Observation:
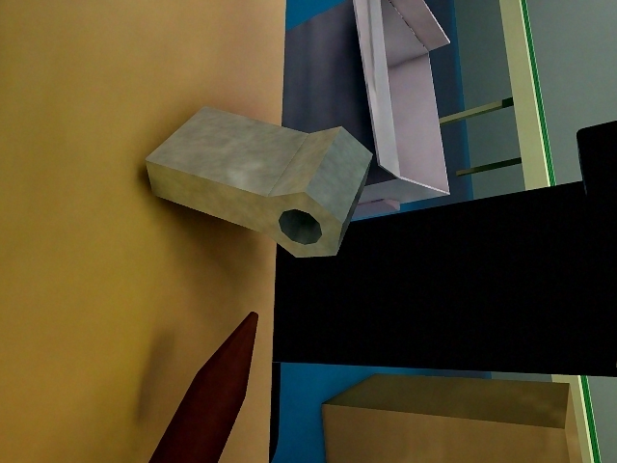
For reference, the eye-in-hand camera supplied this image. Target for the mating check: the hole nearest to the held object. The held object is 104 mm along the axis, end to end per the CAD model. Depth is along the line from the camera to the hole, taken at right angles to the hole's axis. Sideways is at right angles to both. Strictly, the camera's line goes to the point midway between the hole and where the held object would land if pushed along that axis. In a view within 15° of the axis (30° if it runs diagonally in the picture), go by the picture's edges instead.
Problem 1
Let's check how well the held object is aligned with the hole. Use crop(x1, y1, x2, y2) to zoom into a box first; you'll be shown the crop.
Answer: crop(100, 133, 430, 463)
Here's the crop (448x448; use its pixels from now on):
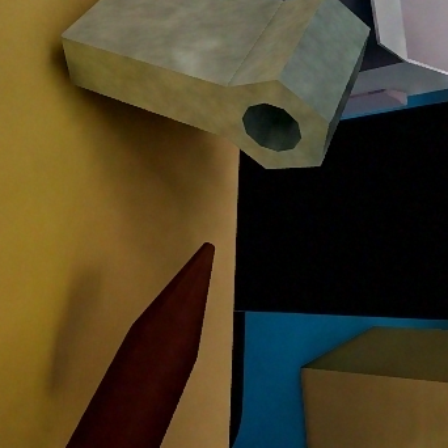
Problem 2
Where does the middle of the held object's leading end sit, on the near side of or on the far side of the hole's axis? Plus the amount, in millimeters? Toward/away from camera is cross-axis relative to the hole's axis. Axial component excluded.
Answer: near side, 1.6 mm
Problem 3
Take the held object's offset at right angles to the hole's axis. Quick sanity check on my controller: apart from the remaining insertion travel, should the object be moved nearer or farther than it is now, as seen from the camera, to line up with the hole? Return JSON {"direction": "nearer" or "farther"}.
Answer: {"direction": "farther"}
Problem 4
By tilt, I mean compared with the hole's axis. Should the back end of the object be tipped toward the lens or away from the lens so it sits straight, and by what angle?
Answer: Away from the lens, 5°
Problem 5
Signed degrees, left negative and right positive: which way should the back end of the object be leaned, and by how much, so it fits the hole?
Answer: -2°
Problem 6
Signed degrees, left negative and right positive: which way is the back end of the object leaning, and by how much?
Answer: +2°
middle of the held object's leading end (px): (209, 246)
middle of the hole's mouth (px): (271, 128)
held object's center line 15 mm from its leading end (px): (168, 332)
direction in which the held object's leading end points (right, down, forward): [0.27, -0.62, 0.74]
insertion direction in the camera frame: [0.33, -0.66, 0.67]
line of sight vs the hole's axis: 48 deg
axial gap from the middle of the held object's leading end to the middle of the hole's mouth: 29.5 mm
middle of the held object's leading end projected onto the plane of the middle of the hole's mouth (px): (274, 123)
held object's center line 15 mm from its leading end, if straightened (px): (162, 334)
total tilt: 6 deg
